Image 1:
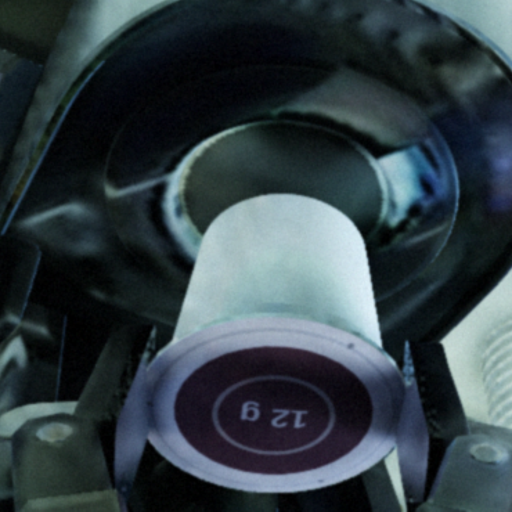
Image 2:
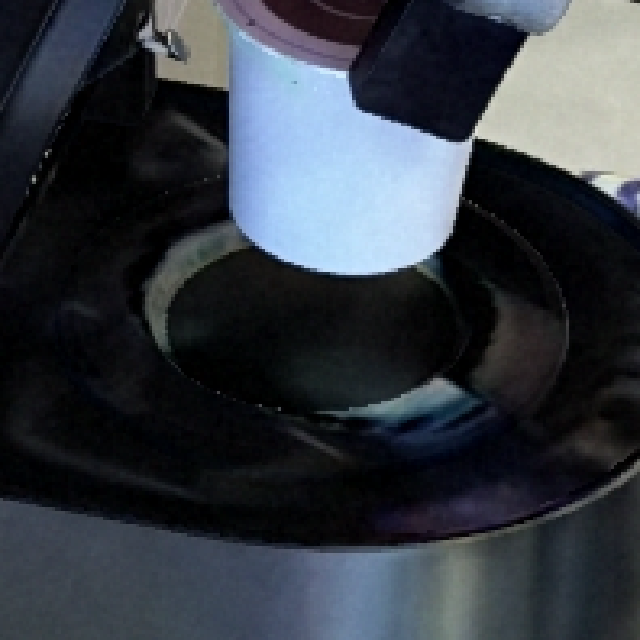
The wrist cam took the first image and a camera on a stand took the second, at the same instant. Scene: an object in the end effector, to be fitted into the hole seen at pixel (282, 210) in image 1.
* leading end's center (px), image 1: [283, 256]
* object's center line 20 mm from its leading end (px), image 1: [280, 320]
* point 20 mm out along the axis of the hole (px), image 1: [279, 271]
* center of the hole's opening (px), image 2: [311, 308]
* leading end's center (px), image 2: [341, 212]
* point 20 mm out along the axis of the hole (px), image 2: [313, 209]
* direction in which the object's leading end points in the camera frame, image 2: [-0.09, 0.81, 0.58]
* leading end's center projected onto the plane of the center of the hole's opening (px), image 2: [338, 308]
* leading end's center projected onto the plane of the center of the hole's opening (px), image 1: [286, 196]

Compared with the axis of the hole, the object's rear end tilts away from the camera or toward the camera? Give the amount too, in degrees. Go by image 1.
4° toward

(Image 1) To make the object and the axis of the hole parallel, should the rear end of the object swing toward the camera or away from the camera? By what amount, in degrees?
4° away

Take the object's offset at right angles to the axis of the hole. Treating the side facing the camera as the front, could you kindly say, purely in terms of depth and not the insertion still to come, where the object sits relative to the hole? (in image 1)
In front of it

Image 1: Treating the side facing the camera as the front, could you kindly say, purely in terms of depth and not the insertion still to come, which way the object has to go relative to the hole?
Toward the back
